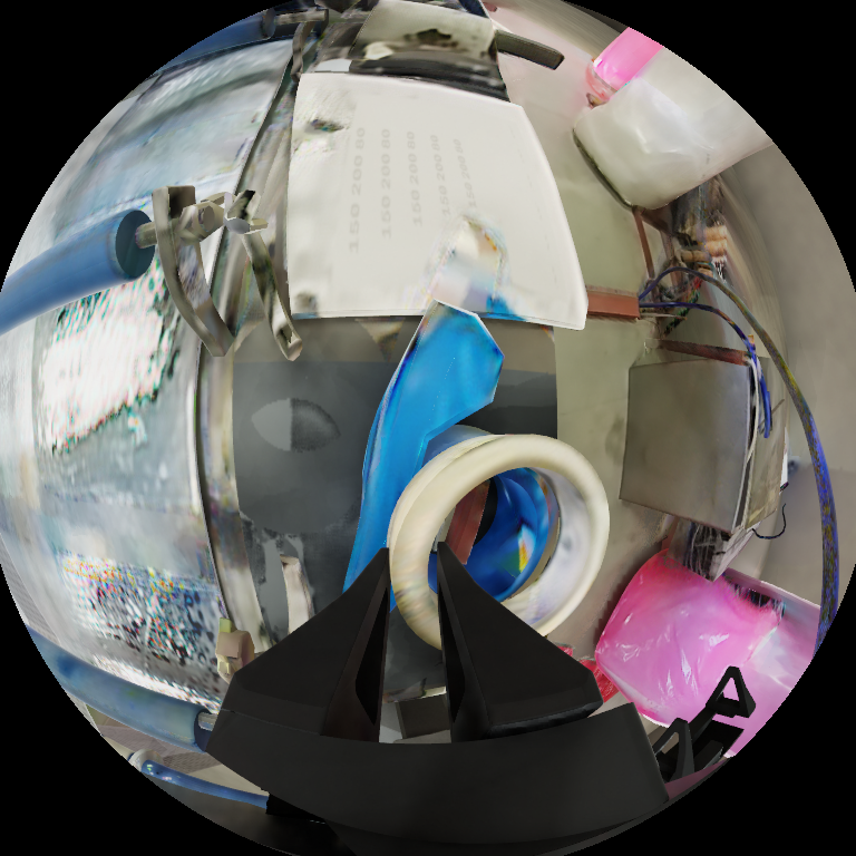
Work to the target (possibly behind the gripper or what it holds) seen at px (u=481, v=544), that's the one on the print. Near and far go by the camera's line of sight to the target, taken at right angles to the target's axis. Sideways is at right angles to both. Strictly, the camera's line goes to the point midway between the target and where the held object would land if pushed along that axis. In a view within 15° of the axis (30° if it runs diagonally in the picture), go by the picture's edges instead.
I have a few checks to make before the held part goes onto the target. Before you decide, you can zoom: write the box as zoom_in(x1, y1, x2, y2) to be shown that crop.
zoom_in(330, 360, 630, 660)
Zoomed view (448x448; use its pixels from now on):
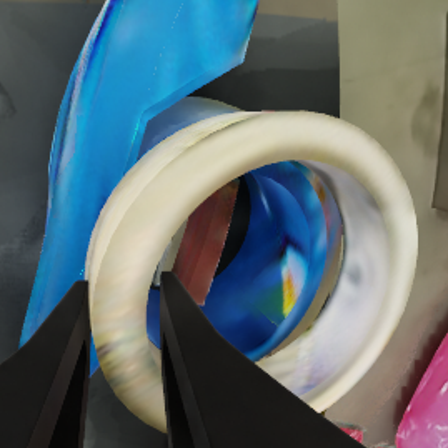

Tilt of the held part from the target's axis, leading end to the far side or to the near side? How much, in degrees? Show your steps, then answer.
Leading end at [248, 268]
20 mm back along its center line: [281, 291]
If it were straight, that would be at [278, 295]
The difference has a component of 0.7 px to the near side
At about 2.76 px/mm, that's 0.7 / 2.76 = 0.3 mm
Its back end leans asin(0.3 / 20) = 1° that way, so its leading end points to the far side
Answer: far side, 1 degree

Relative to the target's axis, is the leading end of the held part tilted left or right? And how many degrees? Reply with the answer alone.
left, 4 degrees

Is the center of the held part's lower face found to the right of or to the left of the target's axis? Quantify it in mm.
right, 6.2 mm

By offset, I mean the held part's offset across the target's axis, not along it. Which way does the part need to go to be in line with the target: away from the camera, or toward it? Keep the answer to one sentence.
It needs to go away from the camera.

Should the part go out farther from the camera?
Yes

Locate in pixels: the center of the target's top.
[227, 274]

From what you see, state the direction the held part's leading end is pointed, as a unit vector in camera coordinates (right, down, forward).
[-0.26, 0.01, 0.96]

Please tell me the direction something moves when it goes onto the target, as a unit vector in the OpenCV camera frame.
[-0.22, -0.06, 0.97]

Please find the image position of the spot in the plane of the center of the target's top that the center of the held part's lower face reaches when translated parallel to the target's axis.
[227, 250]
